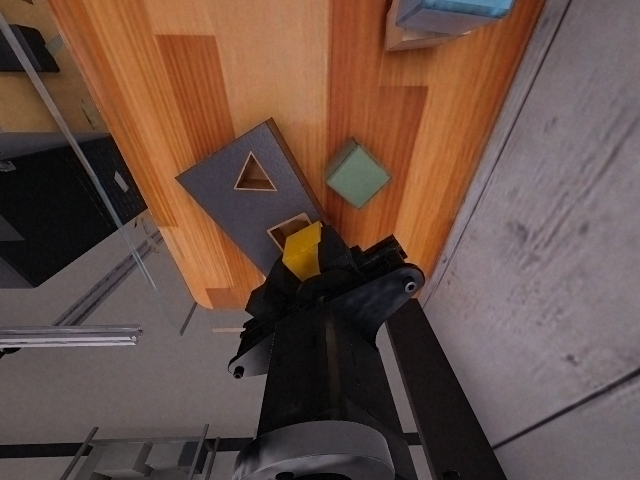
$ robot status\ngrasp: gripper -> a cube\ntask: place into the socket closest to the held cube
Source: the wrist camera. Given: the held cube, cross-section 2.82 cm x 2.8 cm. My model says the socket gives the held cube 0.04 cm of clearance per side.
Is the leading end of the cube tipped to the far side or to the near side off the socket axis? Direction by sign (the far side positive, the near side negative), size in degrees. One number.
+5

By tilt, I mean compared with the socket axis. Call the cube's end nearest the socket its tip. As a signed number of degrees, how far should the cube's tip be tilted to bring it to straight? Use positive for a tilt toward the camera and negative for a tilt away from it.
+5°

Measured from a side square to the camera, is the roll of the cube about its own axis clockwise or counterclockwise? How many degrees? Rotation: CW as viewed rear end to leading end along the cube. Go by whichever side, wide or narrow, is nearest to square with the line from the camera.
counterclockwise, 29°

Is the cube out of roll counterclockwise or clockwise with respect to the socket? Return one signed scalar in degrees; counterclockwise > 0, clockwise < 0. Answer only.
+2

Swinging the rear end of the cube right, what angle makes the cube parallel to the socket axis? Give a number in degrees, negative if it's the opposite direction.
-1

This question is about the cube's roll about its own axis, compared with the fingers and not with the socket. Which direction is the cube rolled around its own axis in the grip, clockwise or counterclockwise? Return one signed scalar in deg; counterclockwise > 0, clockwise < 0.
-7
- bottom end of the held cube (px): [311, 243]
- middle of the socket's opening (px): [296, 238]
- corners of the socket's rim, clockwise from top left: [269, 231], [303, 215], [322, 244], [289, 258]
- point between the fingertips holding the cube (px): [312, 251]
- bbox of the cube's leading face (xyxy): [285, 219, 337, 264]
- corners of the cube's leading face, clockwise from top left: [285, 237], [319, 219], [337, 248], [305, 264]
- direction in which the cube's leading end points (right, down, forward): [-0.05, -0.50, 0.87]
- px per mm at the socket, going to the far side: 1.1
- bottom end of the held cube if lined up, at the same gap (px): [296, 241]
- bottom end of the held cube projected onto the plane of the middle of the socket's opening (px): [312, 240]
